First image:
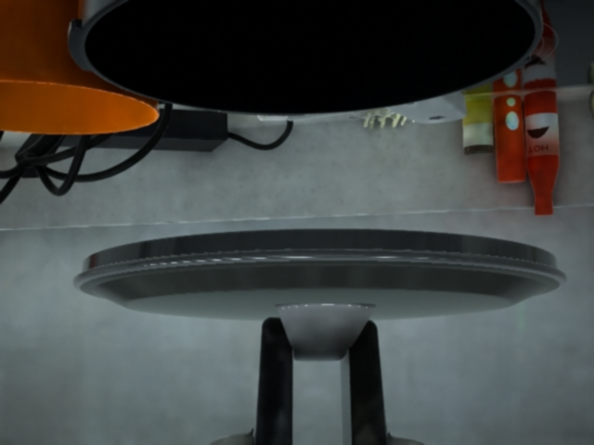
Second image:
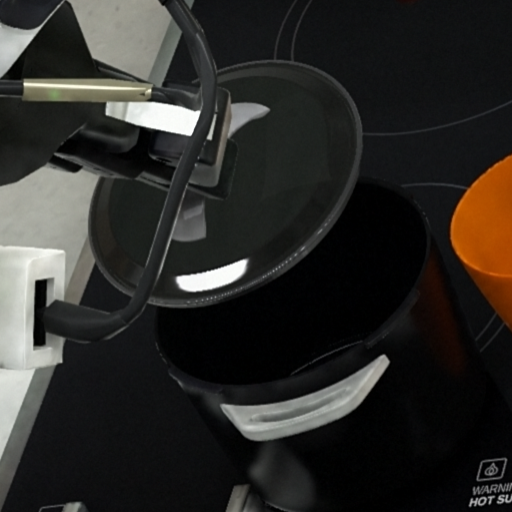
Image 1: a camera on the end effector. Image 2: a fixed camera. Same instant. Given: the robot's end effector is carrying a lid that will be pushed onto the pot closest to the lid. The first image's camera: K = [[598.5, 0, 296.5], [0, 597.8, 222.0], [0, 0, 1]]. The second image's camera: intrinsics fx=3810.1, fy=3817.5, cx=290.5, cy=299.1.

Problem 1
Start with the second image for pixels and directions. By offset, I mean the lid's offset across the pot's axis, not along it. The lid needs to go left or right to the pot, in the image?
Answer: Right
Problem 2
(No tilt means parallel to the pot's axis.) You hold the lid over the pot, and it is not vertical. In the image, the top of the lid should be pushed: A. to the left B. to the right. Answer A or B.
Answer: B
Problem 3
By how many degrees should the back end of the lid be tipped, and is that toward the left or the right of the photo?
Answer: 6°, toward the right.
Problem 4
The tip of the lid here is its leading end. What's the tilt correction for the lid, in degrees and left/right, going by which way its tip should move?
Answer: 6° left
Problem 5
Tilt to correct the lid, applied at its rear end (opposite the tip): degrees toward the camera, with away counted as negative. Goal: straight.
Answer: -8°
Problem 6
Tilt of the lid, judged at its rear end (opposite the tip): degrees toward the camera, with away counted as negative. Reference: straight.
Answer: 8°
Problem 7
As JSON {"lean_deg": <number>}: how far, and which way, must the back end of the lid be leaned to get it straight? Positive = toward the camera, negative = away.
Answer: {"lean_deg": -8}
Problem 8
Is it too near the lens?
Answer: Yes
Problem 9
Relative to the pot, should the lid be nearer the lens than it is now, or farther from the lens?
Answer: Farther
